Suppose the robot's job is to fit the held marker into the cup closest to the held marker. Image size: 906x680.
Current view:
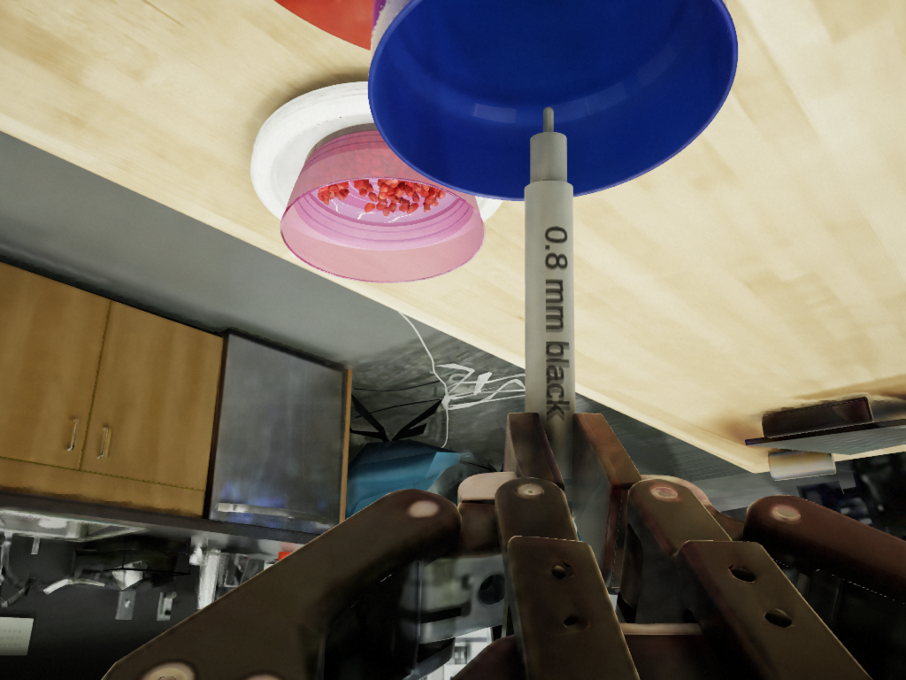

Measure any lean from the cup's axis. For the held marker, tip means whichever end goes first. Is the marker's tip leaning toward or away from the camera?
It's leaning toward the camera.
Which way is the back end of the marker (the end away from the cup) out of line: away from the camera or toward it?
Away from the camera
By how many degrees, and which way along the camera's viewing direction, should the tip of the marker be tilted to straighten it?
15° away from the camera
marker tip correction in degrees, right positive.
-4
